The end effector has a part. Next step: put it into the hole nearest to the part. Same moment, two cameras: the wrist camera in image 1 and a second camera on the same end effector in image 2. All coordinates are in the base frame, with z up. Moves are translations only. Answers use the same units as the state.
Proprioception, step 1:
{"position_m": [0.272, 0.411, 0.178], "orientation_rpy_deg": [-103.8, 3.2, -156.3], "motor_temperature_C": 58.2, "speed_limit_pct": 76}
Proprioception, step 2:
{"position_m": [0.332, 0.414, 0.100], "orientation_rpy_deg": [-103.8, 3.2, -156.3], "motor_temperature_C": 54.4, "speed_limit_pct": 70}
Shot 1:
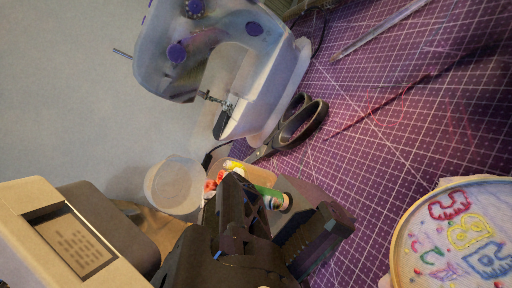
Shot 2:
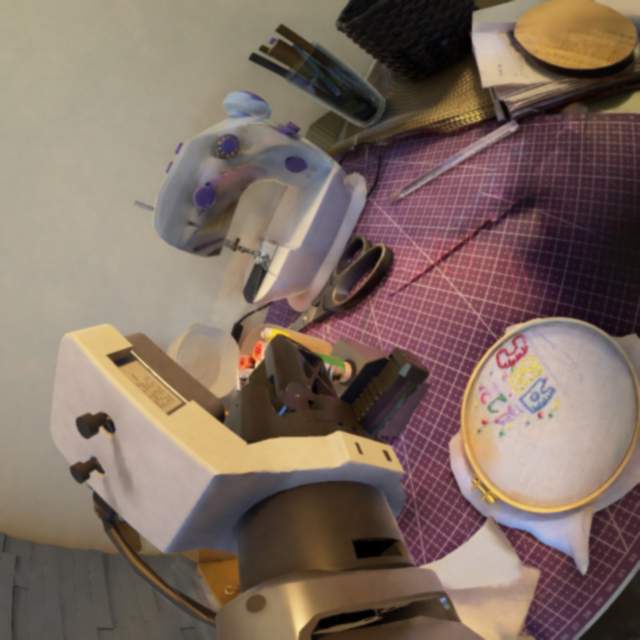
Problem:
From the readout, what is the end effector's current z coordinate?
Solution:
0.100

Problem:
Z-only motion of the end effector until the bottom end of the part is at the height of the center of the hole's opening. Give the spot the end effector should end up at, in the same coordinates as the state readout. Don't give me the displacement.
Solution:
[0.332, 0.414, 0.100]

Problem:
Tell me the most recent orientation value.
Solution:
[-103.8, 3.2, -156.3]

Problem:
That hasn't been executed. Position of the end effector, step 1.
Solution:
[0.272, 0.411, 0.178]
